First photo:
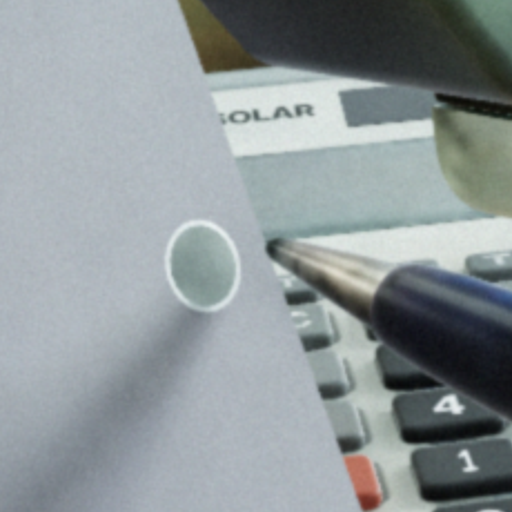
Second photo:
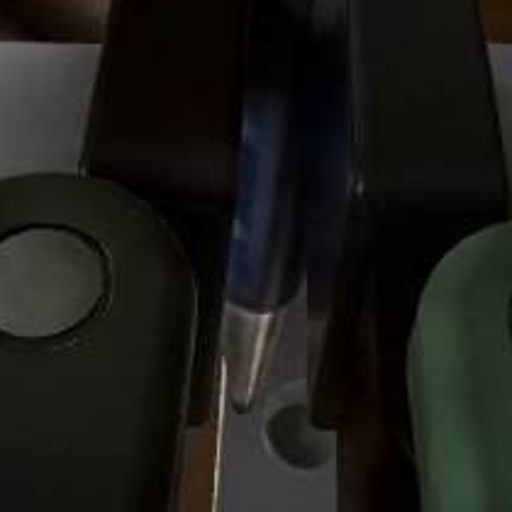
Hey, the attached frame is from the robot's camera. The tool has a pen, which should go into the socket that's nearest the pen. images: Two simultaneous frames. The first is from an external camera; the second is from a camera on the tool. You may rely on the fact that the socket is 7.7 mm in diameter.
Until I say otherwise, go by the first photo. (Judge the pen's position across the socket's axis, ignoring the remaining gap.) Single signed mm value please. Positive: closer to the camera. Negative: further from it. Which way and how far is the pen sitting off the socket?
-6.4

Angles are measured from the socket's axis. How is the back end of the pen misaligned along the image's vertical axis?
Tilted down

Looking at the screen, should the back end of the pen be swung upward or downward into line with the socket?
upward
